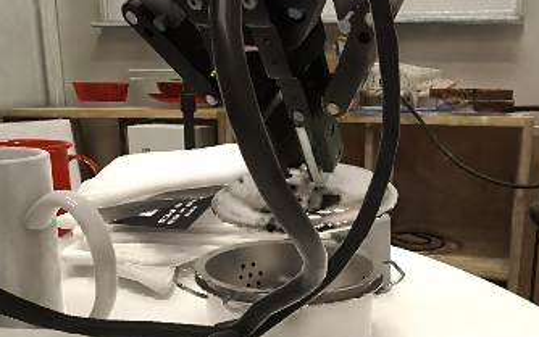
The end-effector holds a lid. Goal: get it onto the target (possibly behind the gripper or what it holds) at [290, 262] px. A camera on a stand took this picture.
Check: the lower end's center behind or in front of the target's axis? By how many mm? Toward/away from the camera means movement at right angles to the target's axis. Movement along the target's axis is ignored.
Hard to tell from this view: probably between 3 mm in front and 11 mm behind. I'd look again from closer, or from another side.
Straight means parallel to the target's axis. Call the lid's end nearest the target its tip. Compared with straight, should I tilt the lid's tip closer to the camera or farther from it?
Closer to the camera.
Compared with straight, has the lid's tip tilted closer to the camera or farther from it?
Farther from the camera.
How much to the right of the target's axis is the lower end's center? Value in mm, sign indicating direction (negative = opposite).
8
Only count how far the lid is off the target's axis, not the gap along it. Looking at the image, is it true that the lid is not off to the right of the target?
No
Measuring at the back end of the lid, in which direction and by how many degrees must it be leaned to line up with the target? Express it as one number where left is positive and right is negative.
-4°
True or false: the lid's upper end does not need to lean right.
false
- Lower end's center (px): (304, 198)
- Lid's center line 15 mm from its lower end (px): (303, 170)
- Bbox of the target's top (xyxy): [194, 239, 384, 294]
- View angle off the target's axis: 74°
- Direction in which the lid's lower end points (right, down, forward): [0.04, 0.90, 0.44]
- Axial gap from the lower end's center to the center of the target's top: 34 mm
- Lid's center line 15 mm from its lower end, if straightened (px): (305, 169)
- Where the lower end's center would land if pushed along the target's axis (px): (304, 260)
